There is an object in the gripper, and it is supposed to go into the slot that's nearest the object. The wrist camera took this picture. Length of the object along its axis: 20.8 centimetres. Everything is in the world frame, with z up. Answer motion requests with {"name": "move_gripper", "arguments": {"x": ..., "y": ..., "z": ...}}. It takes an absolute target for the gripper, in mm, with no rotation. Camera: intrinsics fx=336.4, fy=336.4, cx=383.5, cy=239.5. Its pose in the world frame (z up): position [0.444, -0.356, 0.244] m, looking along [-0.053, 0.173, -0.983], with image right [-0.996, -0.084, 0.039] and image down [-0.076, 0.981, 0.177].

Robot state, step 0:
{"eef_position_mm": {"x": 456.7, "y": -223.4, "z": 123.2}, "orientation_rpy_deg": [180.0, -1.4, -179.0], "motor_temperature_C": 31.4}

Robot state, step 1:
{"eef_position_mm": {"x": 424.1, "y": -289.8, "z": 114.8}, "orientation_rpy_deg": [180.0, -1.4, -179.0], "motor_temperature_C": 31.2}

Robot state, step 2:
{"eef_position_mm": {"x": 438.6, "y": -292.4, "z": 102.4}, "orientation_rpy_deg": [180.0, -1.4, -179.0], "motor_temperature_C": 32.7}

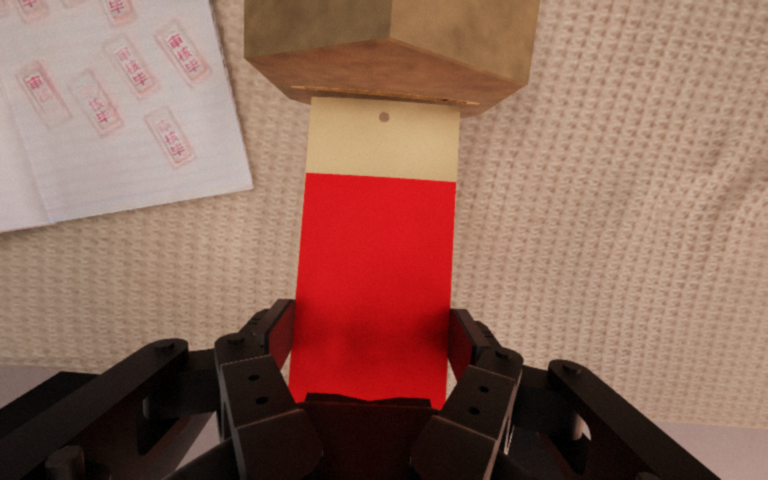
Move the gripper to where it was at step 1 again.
{"name": "move_gripper", "arguments": {"x": 424.1, "y": -289.8, "z": 114.8}}
